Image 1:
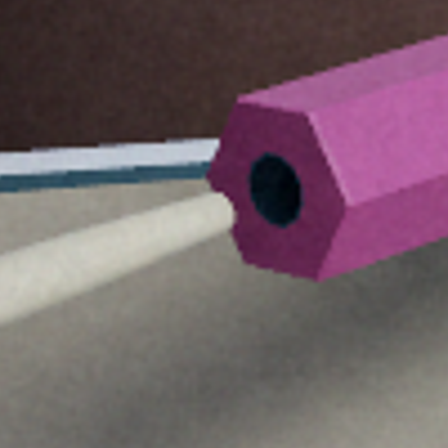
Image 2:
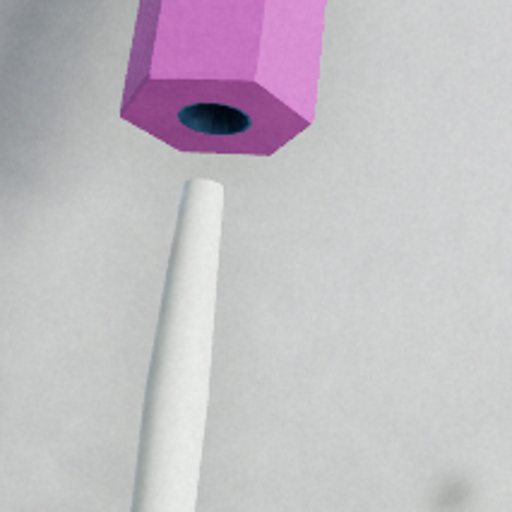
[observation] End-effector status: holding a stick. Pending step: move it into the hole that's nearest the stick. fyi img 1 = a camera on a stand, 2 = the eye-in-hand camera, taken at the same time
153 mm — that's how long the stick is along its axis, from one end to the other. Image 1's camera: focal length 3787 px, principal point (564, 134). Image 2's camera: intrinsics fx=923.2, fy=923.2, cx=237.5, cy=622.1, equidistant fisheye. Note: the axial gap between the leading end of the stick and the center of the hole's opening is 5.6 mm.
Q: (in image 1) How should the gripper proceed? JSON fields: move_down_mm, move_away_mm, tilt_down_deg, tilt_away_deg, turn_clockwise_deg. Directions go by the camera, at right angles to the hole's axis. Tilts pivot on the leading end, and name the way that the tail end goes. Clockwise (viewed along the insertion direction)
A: {"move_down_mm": -0.2, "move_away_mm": -0.3, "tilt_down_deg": -1, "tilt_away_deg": -1, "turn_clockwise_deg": 0}
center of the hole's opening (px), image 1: (275, 190)
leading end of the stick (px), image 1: (223, 210)
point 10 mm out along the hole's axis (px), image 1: (185, 220)
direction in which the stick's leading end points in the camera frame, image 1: [0.65, -0.24, 0.72]
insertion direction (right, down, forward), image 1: [0.64, -0.22, 0.73]
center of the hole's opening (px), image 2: (214, 119)
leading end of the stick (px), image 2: (204, 181)
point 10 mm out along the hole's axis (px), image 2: (199, 229)
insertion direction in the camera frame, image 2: [0.11, -0.99, -0.07]
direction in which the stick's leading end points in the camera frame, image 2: [0.12, -0.99, -0.10]
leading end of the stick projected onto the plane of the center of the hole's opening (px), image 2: (212, 121)
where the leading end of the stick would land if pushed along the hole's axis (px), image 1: (273, 193)
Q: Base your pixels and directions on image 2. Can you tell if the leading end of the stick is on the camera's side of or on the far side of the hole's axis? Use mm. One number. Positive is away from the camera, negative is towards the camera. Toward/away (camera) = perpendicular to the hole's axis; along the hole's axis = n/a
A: 0
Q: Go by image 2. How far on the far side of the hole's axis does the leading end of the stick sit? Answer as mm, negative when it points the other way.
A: 0
